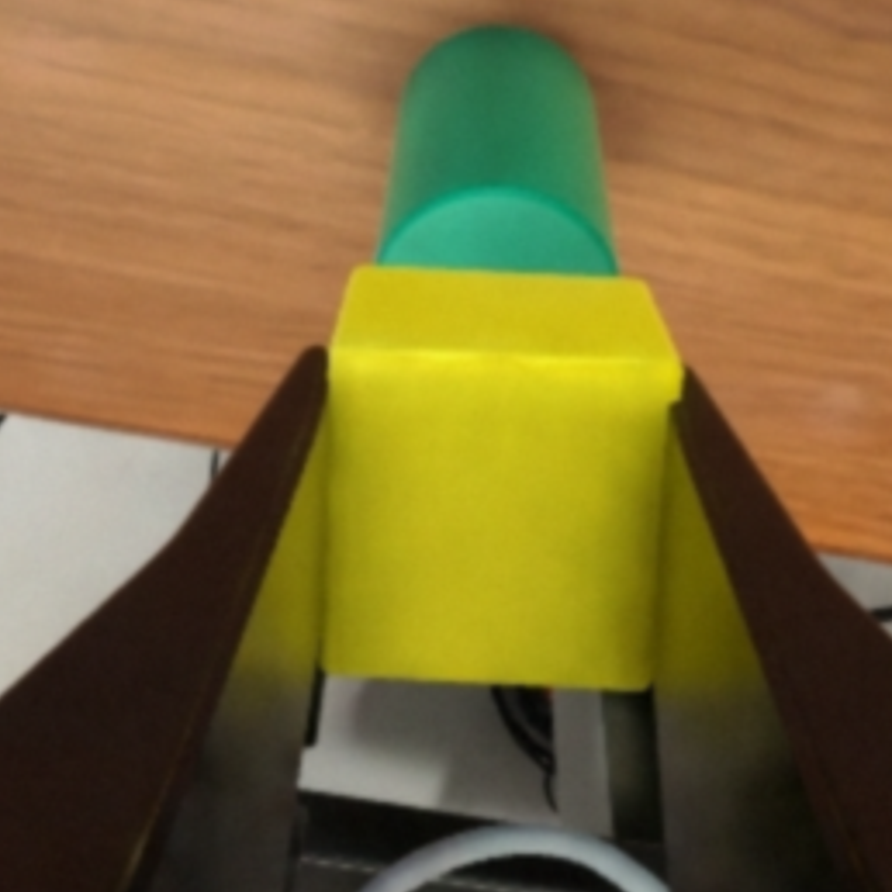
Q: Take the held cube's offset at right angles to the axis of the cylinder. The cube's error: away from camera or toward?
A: Toward the camera.
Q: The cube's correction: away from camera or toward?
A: Away from the camera.
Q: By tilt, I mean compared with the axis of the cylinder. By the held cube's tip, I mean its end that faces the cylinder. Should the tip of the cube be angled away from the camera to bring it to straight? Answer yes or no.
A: no
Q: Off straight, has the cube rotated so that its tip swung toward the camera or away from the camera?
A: Away from the camera
